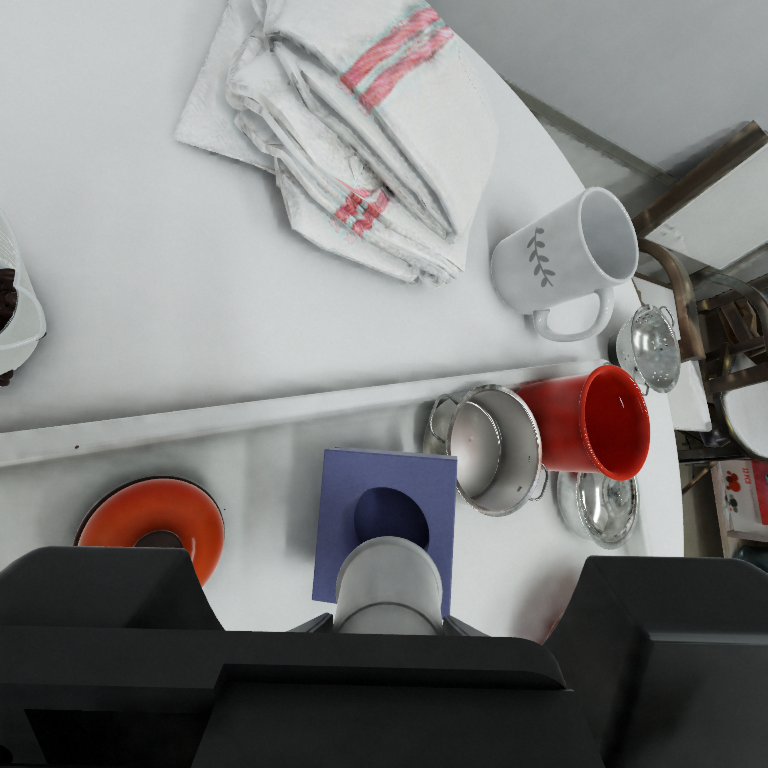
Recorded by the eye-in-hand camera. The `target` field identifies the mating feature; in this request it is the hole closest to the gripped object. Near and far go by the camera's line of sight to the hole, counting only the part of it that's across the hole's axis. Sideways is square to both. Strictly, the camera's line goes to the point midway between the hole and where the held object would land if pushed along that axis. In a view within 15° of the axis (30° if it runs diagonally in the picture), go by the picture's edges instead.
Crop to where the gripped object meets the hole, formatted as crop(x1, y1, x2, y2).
crop(290, 470, 520, 700)
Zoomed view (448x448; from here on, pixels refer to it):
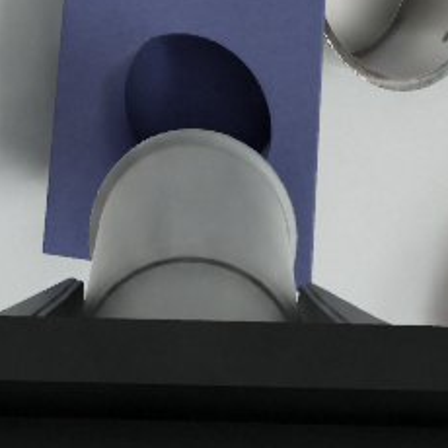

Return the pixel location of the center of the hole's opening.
(179, 126)

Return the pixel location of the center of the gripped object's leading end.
(192, 231)

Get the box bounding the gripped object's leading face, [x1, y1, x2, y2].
[90, 127, 295, 337]

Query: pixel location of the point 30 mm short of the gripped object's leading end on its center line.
(191, 304)

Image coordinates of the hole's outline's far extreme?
(134, 207)

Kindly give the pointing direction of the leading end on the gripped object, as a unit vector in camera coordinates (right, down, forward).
[0.02, 0.05, 1.00]

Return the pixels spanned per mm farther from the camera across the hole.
3.7

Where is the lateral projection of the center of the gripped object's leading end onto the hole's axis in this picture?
(151, 165)

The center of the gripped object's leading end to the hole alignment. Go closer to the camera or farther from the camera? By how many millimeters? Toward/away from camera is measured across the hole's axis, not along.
closer, 7 mm

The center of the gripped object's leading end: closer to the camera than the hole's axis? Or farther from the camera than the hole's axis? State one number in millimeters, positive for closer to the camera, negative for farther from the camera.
-7
